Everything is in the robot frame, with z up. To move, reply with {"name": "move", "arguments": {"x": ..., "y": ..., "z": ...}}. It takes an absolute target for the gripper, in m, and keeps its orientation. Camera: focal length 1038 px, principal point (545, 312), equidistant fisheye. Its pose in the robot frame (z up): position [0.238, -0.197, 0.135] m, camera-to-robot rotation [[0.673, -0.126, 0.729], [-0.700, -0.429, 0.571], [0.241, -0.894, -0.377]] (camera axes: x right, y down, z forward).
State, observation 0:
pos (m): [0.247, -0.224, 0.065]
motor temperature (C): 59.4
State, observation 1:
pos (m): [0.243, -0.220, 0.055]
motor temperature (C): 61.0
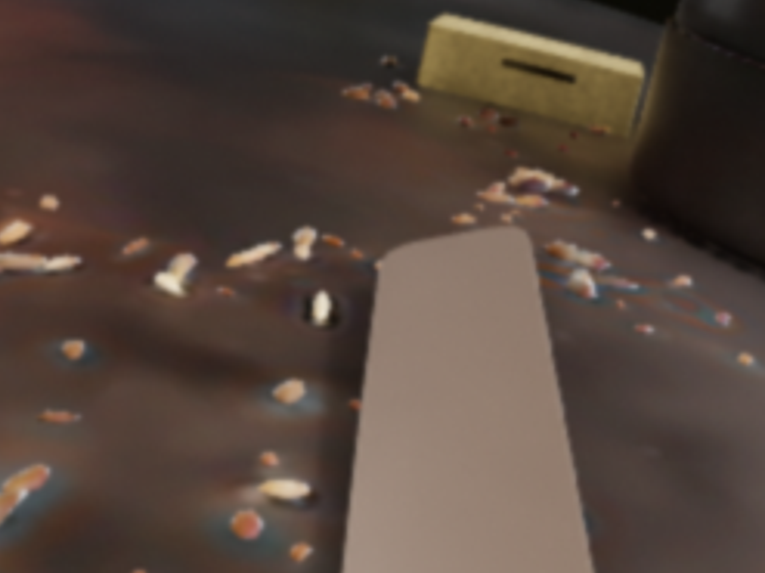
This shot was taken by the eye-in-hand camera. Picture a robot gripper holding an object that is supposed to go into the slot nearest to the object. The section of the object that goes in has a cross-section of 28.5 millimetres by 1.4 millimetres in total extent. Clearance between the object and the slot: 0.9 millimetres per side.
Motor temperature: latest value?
61.0 C
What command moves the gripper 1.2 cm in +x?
{"name": "move", "arguments": {"x": 0.255, "y": -0.220, "z": 0.055}}
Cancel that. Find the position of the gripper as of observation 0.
[0.247, -0.224, 0.065]
